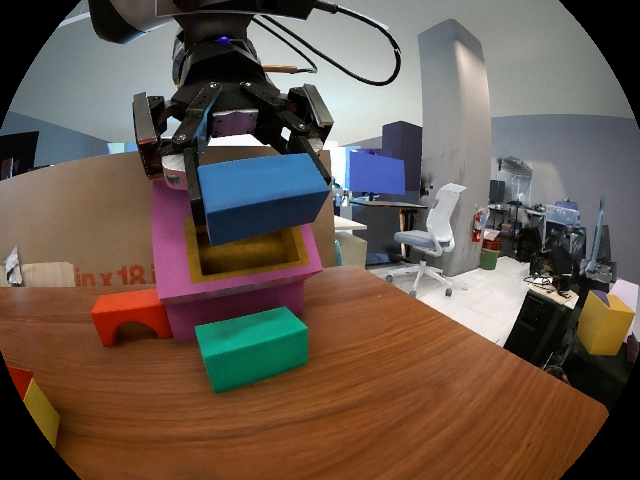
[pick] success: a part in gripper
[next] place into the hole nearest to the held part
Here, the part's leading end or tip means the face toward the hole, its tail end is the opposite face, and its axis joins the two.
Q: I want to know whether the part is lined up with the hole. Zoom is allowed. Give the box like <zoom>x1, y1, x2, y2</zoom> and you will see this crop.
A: <zoom>130, 110, 350, 330</zoom>
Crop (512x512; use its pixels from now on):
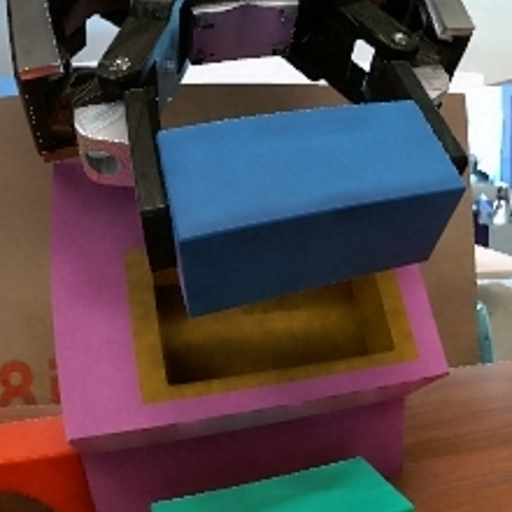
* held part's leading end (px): x=297, y=239
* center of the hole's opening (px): x=276, y=308
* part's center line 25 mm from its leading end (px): x=311, y=167
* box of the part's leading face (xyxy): [165, 177, 429, 321]
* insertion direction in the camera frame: [-0.50, 0.36, 0.79]
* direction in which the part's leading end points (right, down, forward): [-0.32, 0.49, 0.81]
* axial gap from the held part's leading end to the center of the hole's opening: 21 mm
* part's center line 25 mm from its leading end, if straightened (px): x=332, y=183
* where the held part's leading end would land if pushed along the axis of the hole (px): x=276, y=274
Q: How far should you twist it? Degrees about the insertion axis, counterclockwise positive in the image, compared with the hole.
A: -5
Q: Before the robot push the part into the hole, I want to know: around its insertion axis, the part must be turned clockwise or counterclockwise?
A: Clockwise
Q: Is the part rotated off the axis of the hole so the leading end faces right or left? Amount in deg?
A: right, 11°
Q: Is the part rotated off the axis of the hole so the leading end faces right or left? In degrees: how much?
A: right, 11°
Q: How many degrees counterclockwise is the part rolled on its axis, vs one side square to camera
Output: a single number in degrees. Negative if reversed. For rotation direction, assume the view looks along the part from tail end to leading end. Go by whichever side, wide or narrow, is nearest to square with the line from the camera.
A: 26
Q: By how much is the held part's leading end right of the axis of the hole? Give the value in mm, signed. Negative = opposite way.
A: -1
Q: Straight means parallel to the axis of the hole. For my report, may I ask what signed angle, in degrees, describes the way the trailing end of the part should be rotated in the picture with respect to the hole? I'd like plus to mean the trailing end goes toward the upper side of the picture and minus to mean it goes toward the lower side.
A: -7°
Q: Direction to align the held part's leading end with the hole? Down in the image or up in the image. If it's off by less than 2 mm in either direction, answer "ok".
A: down
